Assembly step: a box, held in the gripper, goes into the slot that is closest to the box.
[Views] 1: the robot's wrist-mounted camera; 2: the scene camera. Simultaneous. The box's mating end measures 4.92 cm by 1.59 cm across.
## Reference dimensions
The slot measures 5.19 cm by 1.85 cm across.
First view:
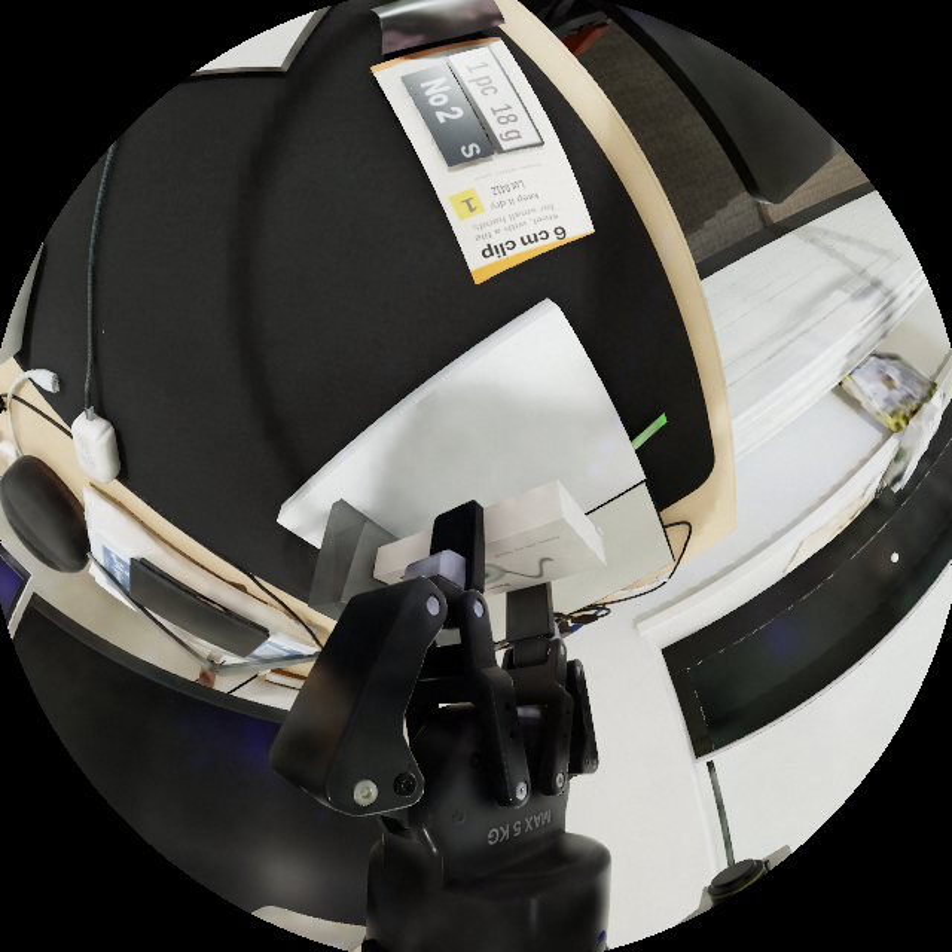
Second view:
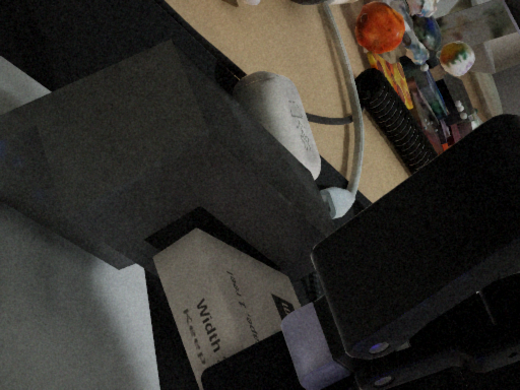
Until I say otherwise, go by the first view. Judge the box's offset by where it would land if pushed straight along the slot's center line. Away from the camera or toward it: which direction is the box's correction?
Away from the camera.
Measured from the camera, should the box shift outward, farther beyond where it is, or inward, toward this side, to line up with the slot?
Outward
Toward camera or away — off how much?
2.2 mm toward the camera.
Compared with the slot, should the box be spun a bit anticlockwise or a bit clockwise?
clockwise
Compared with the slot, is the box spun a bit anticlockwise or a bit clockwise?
anticlockwise
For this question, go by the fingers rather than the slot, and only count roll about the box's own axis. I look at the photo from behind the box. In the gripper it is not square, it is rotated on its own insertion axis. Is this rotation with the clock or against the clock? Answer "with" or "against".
against
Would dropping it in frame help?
Yes
